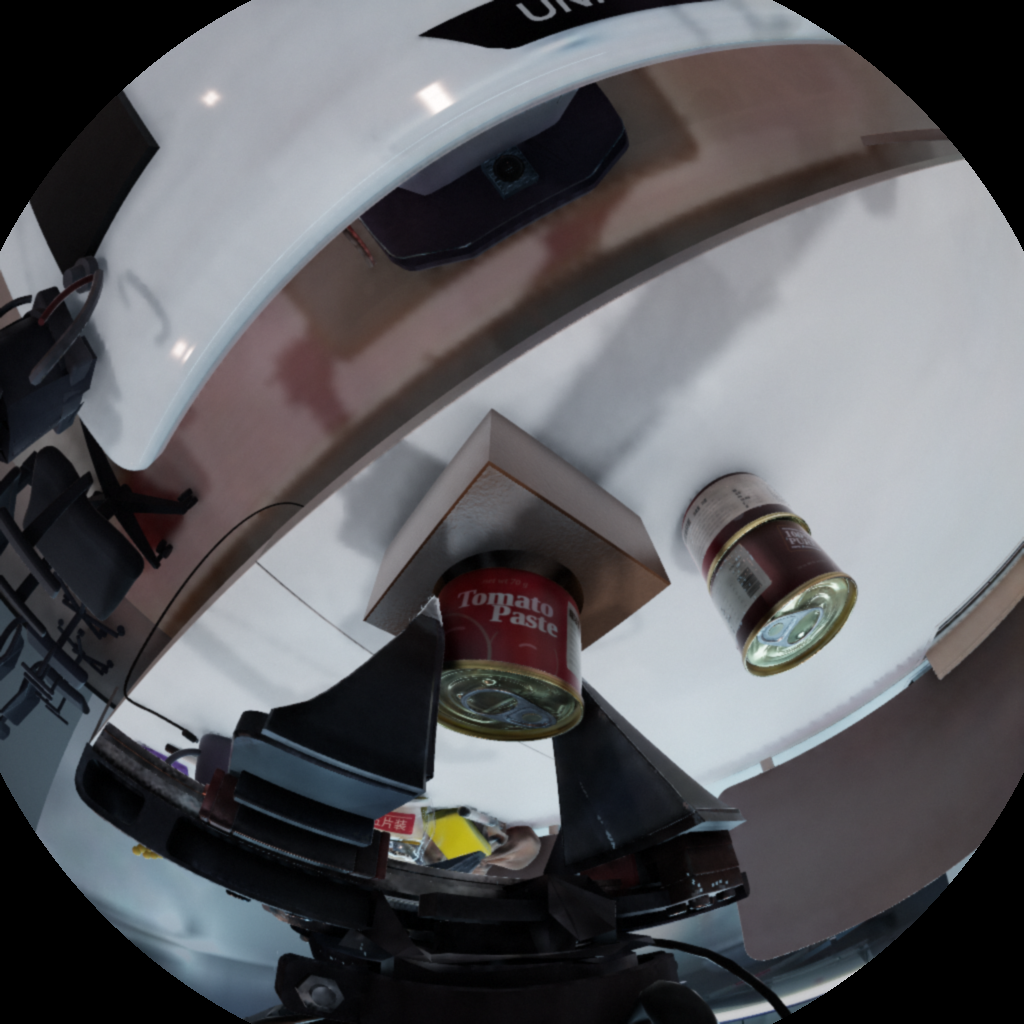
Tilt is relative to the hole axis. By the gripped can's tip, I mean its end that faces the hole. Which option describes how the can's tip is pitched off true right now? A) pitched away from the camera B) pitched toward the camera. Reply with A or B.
B
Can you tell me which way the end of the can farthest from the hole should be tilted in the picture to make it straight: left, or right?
Right
